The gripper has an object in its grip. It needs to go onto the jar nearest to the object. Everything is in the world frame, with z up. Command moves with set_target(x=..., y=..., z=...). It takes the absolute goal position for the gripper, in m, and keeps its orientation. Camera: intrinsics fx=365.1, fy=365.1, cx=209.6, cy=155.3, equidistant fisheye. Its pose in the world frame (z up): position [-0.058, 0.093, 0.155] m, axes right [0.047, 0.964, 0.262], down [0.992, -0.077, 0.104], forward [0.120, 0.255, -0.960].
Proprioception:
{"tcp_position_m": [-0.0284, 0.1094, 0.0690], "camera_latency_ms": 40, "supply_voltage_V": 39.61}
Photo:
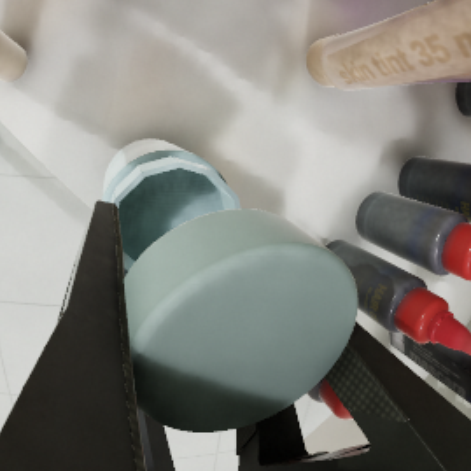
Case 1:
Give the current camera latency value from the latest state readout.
40 ms
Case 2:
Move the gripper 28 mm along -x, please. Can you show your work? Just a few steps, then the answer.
Now at [-0.0284, 0.1094, 0.0690]
Move by [-0.0280, 0.0000, 0.0000]
x: -0.0284 - 0.0280 = -0.0564
y: 0.1094 + 0.0000 = 0.1094
z: 0.0690 + 0.0000 = 0.0690
Final answer: set_target(x=-0.0564, y=0.1094, z=0.0690)
